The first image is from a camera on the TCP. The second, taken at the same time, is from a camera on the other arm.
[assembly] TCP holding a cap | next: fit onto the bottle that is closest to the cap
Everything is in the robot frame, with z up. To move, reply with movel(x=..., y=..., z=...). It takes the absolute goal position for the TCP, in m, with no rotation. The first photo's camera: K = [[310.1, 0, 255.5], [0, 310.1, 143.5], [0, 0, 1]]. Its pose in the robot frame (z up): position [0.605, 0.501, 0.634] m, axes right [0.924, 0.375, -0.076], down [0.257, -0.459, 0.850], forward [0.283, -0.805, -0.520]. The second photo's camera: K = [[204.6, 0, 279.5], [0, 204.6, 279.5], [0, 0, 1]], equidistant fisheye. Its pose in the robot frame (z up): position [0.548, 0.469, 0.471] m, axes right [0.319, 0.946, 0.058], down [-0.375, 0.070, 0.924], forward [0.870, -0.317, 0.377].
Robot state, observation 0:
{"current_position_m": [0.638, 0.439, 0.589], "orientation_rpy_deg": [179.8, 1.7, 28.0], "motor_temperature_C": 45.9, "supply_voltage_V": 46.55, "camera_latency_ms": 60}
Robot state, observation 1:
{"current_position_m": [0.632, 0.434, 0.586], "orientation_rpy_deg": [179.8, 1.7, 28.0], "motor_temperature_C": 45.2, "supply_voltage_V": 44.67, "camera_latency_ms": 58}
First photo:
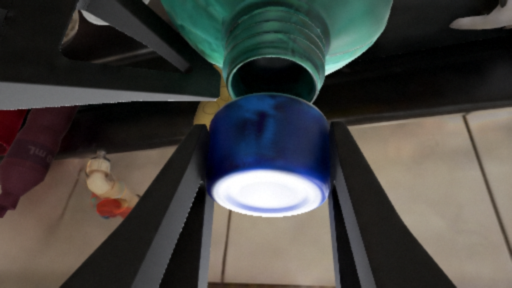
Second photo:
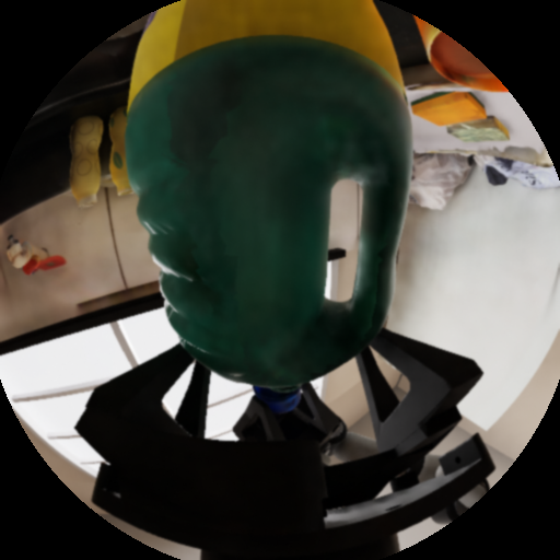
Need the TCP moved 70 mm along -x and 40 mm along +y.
movel(x=0.562, y=0.474, z=0.586)
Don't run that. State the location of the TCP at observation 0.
[0.638, 0.439, 0.589]
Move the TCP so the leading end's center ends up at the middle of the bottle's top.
movel(x=0.629, y=0.441, z=0.576)
